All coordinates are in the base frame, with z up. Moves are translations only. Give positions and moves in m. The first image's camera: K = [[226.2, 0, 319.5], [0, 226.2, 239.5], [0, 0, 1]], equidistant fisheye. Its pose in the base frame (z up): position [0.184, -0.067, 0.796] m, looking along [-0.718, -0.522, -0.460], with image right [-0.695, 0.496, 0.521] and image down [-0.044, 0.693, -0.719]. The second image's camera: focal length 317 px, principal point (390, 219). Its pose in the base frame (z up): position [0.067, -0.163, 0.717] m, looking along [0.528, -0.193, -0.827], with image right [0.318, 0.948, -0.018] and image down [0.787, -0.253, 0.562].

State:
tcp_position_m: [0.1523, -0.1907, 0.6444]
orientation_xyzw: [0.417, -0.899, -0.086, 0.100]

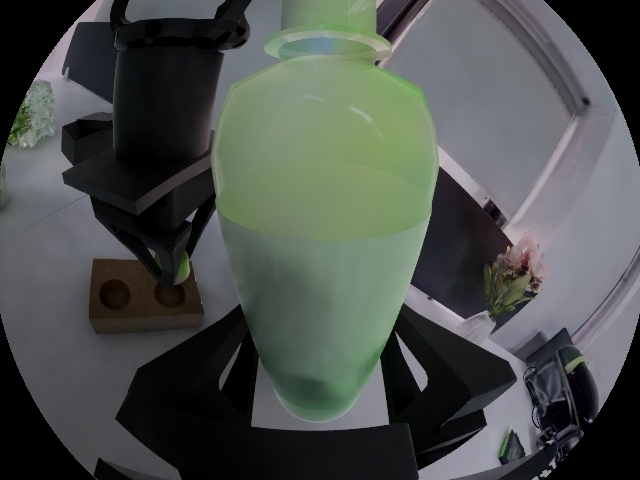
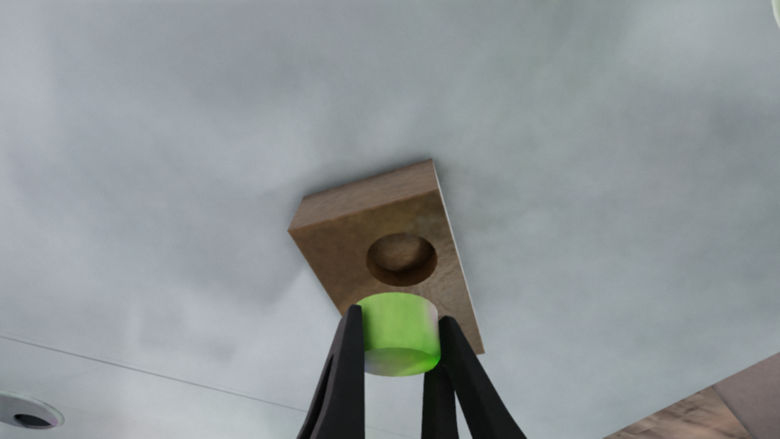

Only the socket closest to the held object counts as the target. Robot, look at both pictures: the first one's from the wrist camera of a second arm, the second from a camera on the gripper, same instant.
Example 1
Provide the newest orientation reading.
[0.417, -0.899, -0.086, 0.100]
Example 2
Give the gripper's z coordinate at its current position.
0.6444
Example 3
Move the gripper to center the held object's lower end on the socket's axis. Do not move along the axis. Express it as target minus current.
[0.0009, 0.0026, 0.0000]
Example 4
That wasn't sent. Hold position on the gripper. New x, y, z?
[0.1523, -0.1907, 0.6444]
